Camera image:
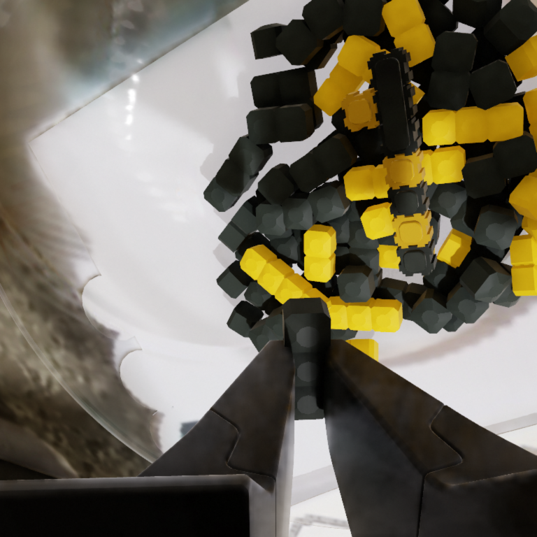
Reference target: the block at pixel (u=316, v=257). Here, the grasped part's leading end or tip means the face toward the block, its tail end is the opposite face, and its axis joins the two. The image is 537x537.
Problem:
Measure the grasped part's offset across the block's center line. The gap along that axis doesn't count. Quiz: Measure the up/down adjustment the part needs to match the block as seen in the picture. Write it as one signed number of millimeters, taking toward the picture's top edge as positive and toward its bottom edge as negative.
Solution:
+1.8 mm
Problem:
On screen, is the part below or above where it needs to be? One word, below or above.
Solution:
below
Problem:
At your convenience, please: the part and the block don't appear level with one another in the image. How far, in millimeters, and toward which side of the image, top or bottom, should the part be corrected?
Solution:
Toward the top, 1.8 mm
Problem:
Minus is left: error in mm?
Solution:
10.8 mm
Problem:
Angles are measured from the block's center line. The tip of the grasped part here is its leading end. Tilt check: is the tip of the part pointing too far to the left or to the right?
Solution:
left
